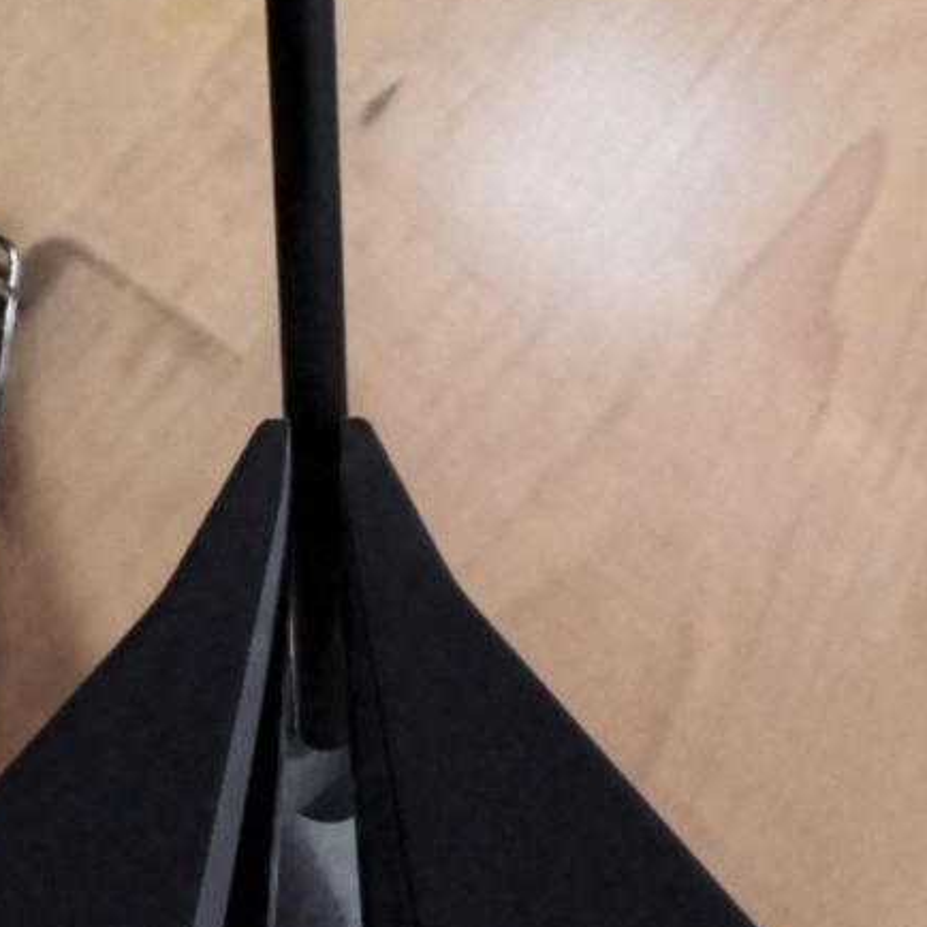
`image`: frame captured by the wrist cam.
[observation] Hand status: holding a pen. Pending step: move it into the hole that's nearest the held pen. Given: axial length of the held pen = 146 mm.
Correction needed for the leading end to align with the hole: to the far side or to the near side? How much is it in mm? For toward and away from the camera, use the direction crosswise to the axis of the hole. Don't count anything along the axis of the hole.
near side, 4 mm
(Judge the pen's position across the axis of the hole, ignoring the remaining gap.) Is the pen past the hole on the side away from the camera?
Yes
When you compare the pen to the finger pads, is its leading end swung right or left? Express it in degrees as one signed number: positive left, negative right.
-1
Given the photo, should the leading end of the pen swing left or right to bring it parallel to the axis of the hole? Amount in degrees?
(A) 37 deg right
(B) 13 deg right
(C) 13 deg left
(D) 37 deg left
C
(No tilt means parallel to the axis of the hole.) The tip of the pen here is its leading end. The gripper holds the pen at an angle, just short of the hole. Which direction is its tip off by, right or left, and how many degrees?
Right, 13 degrees
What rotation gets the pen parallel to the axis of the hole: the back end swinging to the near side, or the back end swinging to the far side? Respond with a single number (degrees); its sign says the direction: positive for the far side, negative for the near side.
-3
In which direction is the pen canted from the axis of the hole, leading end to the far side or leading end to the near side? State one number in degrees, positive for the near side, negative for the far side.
3
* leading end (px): (327, 730)
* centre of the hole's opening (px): (322, 775)
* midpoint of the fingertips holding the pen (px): (315, 459)
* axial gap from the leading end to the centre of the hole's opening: 2 mm
